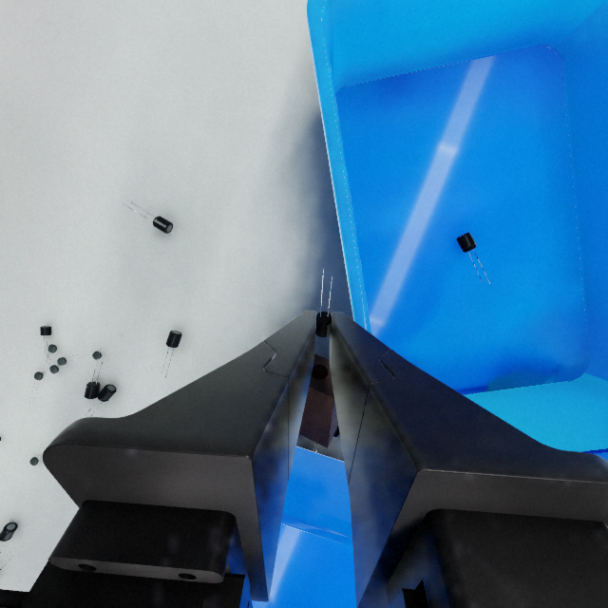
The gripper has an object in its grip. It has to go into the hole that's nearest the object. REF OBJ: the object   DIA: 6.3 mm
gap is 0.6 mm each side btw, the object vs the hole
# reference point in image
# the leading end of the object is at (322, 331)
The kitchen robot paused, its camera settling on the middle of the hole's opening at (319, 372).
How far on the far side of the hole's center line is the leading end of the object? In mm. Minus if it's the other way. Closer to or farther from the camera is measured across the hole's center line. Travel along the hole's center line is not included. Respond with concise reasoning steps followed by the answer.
Leading end at (322, 331), hole at (319, 372)
Gap along the axis ≈ 21.8 mm
Pushed straight in, it lands at (320, 369)
Its miss has a component of 3.0 px further from the camera
Scale that way ≈ 1.95 px/mm
Offset = 3.0 / 1.95 = 1.5 mm
So: 1.5

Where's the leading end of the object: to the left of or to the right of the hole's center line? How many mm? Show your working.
Leading end at (322, 331), hole at (319, 372)
Gap along the axis ≈ 21.8 mm
Pushed straight in, it lands at (320, 369)
Its miss has a component of 0.8 px to the right
Scale that way ≈ 2.43 px/mm
Offset = 0.8 / 2.43 = 0.3 mm
So: 0.3 mm right

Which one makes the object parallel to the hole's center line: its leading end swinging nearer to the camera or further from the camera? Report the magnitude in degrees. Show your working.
Leading end at (322, 331)
20 mm back along its center line: (326, 292)
If it were straight, that would be at (325, 287)
The difference has a component of 4.1 px nearer to the camera
At about 1.84 px/mm, that's 4.1 / 1.84 = 2.2 mm
Its back end leans asin(2.2 / 20) = 6° that way, so its leading end points further from the camera
So: 6° nearer
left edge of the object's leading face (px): (313, 330)
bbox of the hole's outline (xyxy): [309, 364, 328, 379]
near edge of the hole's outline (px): (318, 379)
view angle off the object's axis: 39°
